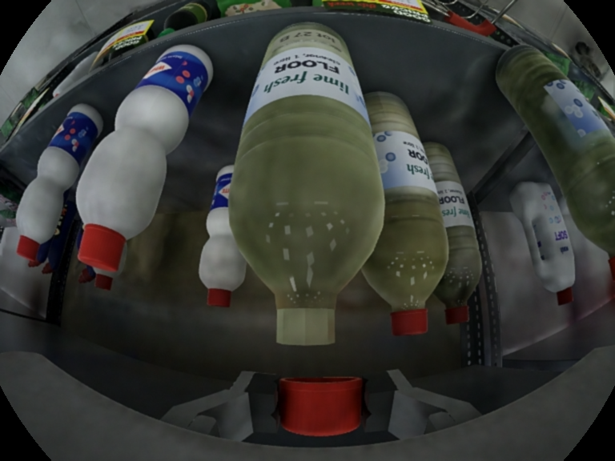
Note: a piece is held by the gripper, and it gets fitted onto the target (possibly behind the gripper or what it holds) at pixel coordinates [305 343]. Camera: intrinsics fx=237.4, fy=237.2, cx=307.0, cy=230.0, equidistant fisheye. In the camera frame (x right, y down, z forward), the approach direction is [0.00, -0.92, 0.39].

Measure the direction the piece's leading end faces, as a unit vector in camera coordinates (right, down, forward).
[0.01, -0.85, 0.53]
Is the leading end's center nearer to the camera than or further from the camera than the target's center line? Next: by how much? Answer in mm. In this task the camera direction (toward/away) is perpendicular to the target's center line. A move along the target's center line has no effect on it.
Hard to tell from this view: somewhere between 32.0 mm nearer and 7.0 mm nearer. I'd look again from closer, or from another side.
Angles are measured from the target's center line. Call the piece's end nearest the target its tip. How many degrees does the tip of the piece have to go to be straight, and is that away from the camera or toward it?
9°, toward the camera
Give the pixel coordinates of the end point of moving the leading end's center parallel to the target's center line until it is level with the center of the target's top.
[320, 346]
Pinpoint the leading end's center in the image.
[320, 379]
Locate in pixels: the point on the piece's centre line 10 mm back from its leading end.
[320, 404]
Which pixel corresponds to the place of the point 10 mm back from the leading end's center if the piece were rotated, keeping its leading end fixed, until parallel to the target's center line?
[320, 403]
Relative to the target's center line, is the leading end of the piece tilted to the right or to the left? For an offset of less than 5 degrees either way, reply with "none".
none
